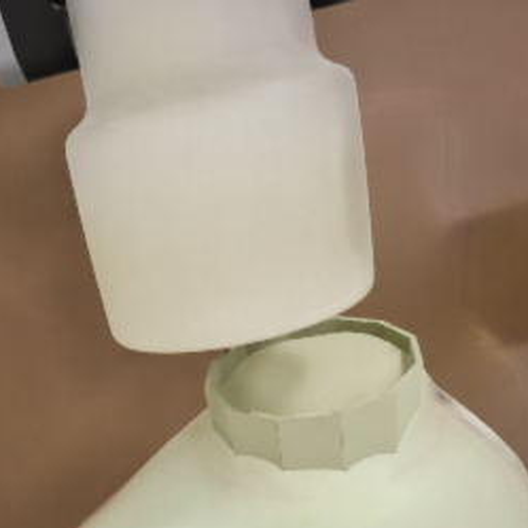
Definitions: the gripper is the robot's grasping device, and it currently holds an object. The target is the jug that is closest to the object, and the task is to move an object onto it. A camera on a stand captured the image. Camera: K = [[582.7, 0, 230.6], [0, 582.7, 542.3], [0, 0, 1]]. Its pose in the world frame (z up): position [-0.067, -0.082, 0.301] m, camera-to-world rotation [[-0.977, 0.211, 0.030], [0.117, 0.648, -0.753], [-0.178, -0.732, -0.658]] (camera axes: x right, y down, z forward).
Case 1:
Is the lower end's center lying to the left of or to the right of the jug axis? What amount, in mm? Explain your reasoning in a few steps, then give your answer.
Lower end at (240, 307), jug at (309, 361)
Gap along the axis ≈ 15.6 mm
Pushed straight on, it lands at (251, 372)
Its miss has a component of 59.0 px to the left
Scale that way ≈ 4.22 px/mm
Offset = 59.0 / 4.22 = 14.0 mm
Answer: 14.0 mm left

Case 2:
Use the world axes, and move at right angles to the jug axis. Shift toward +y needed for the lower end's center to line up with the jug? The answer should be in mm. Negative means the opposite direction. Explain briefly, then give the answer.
Move to the right ≈ 14.0 mm, along [-0.99, 0.12, 0.00]
Move away from the viewer ≈ 0.5 mm, along [-0.12, -0.99, 0.00]
y: 14.0 × 0.12 + 0.5 × -0.99 = 1.2 mm
Answer: 1.2

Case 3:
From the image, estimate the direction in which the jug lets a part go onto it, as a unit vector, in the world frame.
[0.00, 0.00, -1.00]

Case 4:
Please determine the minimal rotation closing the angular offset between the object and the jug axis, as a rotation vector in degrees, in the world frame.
[-6, 0, 0]

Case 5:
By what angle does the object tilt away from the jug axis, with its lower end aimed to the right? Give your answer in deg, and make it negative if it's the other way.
1

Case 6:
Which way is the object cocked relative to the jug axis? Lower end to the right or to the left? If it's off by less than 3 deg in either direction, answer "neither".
neither

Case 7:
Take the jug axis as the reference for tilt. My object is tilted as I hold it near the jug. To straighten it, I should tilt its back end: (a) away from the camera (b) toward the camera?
b

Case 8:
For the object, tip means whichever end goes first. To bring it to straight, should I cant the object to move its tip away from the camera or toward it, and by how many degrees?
Tip away from the camera, 6°
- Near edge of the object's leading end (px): (239, 349)
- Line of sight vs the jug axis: 65 deg
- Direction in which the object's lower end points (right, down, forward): [0.19, 0.80, 0.57]
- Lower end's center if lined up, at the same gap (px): (303, 295)
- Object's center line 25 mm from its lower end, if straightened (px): (219, 179)
